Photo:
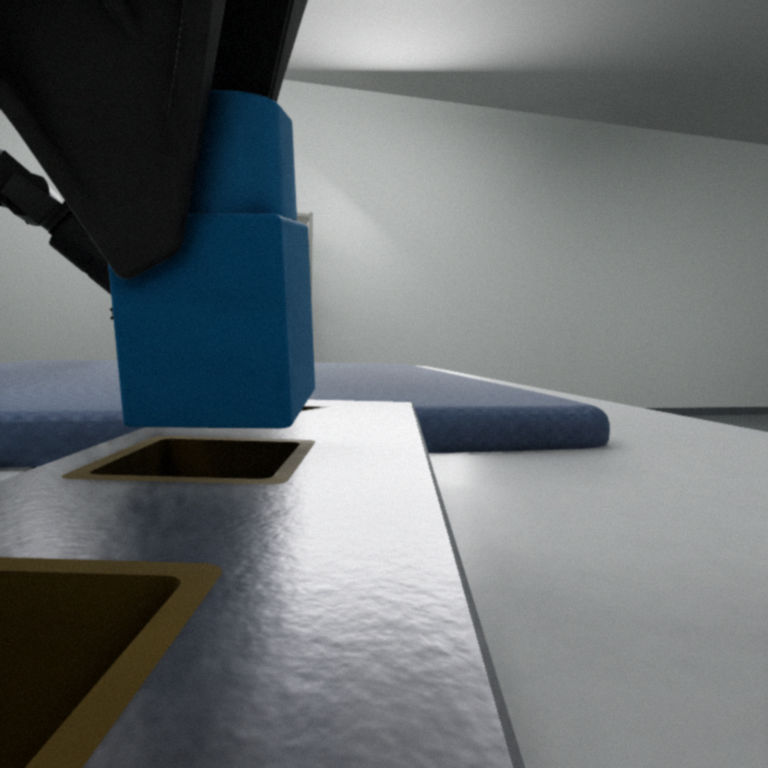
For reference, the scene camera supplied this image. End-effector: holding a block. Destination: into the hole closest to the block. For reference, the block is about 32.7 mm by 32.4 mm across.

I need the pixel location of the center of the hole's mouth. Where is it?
[208, 455]
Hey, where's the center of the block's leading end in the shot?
[230, 405]
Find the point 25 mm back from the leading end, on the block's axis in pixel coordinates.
[223, 288]
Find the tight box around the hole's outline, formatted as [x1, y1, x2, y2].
[84, 438, 301, 479]
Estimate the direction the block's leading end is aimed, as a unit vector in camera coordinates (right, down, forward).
[0.00, 0.97, 0.23]
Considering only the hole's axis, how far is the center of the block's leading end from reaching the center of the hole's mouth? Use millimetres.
10.6 mm
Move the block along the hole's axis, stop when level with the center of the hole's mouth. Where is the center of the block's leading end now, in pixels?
[231, 453]
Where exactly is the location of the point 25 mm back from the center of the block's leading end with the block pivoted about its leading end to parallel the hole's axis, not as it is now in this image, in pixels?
[230, 288]
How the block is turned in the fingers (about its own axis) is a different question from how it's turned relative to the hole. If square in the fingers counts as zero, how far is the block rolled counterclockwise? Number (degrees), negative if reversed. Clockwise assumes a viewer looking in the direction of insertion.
0
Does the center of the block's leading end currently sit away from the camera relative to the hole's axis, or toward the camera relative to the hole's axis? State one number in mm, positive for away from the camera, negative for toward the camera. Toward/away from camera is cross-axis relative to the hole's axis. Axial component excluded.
1.7
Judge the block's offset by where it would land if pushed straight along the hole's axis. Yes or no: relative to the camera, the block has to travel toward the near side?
Yes
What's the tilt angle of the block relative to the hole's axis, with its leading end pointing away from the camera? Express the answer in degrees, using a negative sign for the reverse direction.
8
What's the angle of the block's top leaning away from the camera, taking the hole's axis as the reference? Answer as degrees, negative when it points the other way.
-8
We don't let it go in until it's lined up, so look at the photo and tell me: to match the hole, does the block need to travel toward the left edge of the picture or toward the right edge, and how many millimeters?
Toward the left edge, 4.6 mm
